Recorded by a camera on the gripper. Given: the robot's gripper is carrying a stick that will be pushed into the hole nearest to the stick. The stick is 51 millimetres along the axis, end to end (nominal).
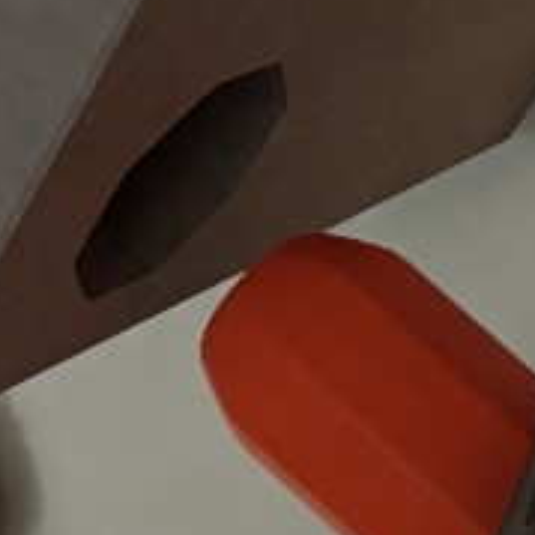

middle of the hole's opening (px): (184, 182)
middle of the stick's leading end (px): (257, 294)
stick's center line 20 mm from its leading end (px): (452, 469)
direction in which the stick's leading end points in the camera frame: [-0.75, -0.64, 0.17]
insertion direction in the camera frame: [-0.76, -0.65, 0.11]
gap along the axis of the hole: 8.1 mm
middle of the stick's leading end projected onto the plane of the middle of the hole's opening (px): (178, 225)
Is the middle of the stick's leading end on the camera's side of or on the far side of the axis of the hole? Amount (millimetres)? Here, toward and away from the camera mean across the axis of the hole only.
far side, 5.9 mm
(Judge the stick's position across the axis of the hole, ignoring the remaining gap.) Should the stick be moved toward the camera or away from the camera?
toward the camera
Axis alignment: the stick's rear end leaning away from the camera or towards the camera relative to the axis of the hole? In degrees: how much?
towards, 4°
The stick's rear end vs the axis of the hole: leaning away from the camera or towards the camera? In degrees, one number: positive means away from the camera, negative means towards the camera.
-4
